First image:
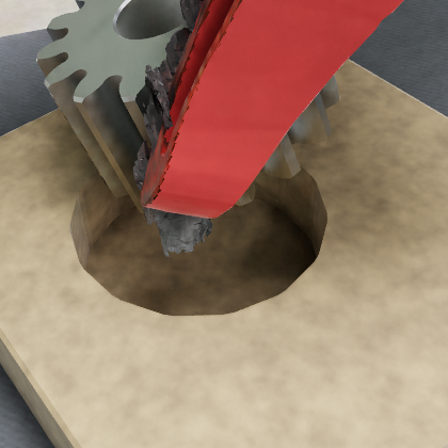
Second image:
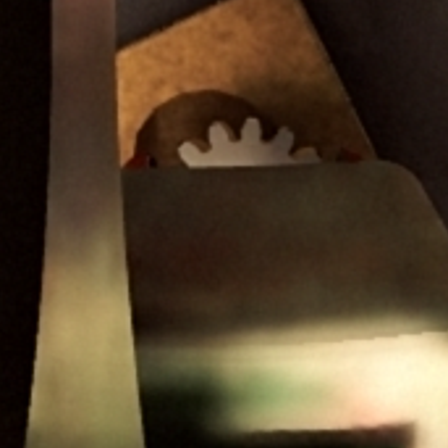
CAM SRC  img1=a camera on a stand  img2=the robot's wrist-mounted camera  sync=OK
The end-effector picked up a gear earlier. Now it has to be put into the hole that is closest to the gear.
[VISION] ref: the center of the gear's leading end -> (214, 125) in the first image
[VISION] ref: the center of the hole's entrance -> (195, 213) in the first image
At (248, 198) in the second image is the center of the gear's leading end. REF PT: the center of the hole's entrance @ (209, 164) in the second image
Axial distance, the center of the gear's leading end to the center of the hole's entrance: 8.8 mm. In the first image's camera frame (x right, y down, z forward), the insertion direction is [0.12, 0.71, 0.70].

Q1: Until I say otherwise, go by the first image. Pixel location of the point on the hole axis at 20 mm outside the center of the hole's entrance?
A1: (189, 121)

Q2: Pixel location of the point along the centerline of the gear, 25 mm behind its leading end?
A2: (160, 6)

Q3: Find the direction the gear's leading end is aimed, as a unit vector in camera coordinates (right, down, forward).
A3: [0.41, 0.66, 0.63]

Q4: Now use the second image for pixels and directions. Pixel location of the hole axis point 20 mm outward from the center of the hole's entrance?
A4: (198, 192)

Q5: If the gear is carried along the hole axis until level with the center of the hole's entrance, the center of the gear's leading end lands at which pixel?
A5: (250, 185)

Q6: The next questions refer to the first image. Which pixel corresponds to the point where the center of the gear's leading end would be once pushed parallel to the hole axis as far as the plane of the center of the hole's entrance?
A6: (215, 163)

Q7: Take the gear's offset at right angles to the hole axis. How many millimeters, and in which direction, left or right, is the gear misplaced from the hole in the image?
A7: 3.9 mm, right

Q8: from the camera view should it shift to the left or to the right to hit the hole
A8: to the left

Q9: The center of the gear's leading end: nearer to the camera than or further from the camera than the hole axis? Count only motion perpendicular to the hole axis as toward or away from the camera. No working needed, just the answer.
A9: Further

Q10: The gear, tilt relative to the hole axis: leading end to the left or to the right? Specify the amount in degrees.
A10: Right, 17 degrees

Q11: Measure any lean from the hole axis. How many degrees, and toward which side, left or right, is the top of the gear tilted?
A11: 17 degrees, left

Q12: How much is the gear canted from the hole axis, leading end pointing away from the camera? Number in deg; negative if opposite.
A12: 0

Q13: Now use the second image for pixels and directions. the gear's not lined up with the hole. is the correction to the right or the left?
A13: to the left
